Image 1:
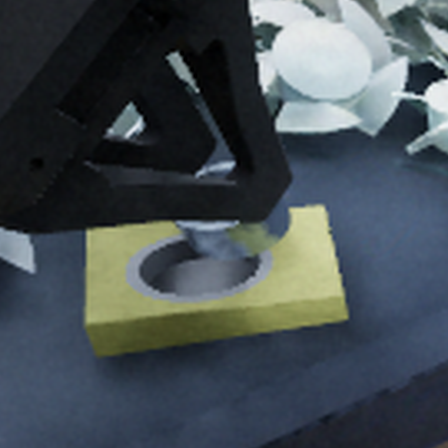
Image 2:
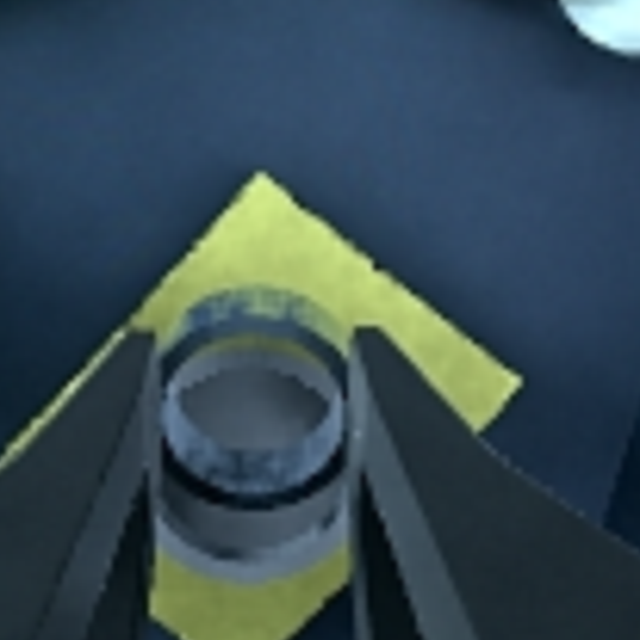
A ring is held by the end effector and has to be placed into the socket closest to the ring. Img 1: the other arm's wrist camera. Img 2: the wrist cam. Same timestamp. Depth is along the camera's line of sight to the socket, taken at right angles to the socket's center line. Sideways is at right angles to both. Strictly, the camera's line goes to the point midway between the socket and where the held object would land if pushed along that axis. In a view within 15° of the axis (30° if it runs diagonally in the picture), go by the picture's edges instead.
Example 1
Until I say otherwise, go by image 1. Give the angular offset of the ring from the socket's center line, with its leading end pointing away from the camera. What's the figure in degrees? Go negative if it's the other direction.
+9
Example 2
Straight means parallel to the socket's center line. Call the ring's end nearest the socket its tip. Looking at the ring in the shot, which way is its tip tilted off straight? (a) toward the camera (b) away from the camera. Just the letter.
b
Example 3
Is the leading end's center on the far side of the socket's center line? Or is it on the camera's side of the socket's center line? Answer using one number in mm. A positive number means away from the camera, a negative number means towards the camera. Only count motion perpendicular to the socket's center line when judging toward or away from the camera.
+6.2
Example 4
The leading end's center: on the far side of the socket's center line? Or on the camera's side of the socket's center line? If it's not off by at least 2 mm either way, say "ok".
Far side
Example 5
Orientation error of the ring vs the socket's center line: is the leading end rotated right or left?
Right
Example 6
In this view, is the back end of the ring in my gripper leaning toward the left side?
Yes
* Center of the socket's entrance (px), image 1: x=201, y=265
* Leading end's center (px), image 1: x=239, y=226
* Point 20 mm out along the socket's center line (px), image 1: x=181, y=198
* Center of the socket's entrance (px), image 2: x=248, y=467
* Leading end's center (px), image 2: x=256, y=379
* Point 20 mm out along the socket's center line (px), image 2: x=242, y=502
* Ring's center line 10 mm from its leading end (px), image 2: x=253, y=412
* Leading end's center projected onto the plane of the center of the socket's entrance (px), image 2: x=257, y=374
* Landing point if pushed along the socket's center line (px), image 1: x=244, y=245
